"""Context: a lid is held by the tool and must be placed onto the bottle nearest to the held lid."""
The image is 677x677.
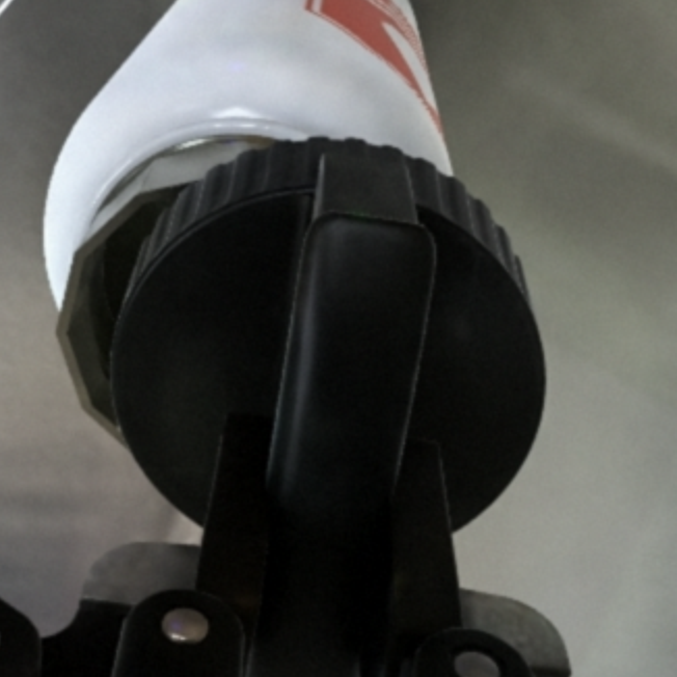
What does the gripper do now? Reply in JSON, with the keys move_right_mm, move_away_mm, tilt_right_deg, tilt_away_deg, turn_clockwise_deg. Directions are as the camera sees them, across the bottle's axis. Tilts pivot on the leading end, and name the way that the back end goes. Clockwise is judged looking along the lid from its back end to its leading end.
{"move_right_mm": -16.8, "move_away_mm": 7.7, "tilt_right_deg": -1, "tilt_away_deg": -1, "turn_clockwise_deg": 0}
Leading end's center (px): (327, 327)
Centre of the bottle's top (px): (228, 341)
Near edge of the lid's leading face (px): (360, 135)
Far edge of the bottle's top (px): (210, 485)
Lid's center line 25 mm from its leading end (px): (325, 401)
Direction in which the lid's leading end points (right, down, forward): [0.06, -0.43, 0.90]
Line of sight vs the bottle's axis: 27°
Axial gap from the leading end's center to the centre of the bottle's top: 4.6 mm
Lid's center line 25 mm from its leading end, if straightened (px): (323, 399)
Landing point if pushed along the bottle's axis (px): (328, 316)
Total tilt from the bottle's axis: 1°
